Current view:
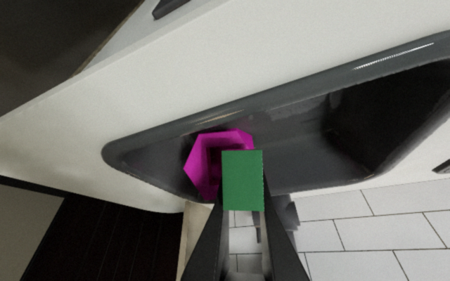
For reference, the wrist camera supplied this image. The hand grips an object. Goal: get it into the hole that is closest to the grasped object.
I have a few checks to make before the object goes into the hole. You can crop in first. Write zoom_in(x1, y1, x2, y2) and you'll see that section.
zoom_in(190, 100, 310, 220)
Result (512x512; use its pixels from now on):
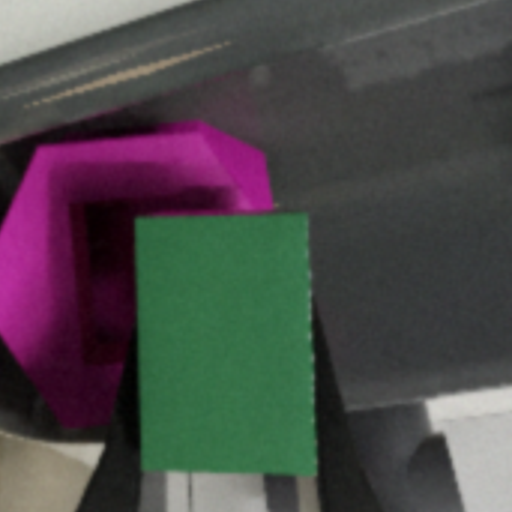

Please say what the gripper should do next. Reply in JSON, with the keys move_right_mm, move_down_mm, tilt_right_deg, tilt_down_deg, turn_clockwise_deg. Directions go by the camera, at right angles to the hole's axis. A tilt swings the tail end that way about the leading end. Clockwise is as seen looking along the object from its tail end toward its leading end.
{"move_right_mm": -21.9, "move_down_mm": -1.5, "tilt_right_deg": 3, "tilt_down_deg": 1, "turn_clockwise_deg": -4}
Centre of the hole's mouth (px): [131, 280]
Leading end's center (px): [227, 304]
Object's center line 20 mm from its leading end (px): [225, 323]
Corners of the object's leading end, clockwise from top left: [160, 211], [288, 208], [295, 400], [166, 399]
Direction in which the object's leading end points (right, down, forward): [0.13, 0.03, 0.99]
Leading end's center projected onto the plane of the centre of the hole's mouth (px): [223, 287]
